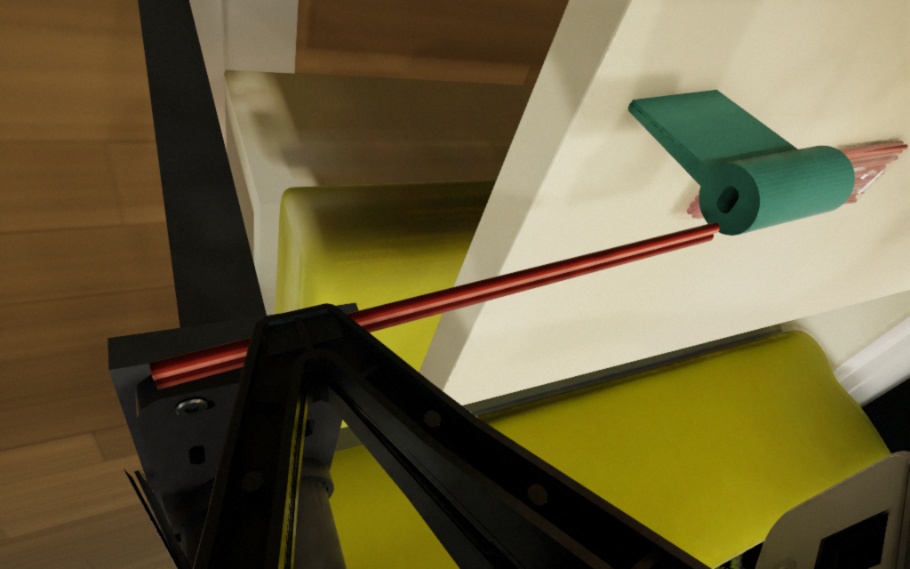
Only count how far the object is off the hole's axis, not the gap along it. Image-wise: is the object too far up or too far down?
Too far down
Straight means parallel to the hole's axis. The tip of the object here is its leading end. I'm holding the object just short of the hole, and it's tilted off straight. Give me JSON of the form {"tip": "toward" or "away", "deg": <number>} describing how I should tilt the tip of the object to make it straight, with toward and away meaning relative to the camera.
{"tip": "toward", "deg": 4}
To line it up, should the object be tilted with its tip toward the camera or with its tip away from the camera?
Tilt it 4° with its tip toward the camera.
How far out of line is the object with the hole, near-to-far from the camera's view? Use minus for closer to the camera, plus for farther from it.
-2 mm
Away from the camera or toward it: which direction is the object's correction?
Away from the camera.
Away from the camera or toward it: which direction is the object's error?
Toward the camera.
